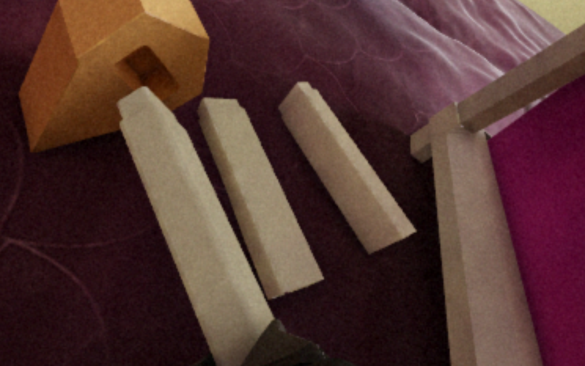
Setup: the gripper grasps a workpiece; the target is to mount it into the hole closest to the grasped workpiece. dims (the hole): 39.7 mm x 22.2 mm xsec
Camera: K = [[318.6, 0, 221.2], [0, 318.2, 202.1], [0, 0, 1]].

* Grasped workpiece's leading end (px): x=147, y=110
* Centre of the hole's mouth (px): x=149, y=78
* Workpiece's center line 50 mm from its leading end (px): x=186, y=197
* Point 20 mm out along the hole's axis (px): x=160, y=106
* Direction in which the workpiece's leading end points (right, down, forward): [-0.41, -0.87, 0.26]
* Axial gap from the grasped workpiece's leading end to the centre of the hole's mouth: 25 mm
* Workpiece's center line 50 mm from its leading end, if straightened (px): x=180, y=196
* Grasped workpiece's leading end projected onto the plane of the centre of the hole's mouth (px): x=134, y=73

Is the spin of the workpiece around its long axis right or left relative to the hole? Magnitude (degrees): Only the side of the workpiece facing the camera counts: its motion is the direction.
Right, 1 deg

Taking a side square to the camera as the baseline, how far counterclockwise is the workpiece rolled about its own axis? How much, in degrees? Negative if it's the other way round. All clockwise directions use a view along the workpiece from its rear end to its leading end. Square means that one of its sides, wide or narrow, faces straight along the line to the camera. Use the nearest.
16

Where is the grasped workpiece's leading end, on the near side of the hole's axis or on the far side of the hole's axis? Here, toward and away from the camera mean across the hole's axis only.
Near side

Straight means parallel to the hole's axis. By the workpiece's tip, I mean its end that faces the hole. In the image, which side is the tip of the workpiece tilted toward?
Left

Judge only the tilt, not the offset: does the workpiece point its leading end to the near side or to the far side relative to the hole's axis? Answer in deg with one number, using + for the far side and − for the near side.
-4

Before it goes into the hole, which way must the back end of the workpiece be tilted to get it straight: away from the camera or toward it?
The back end must be tilted 4° toward the camera.
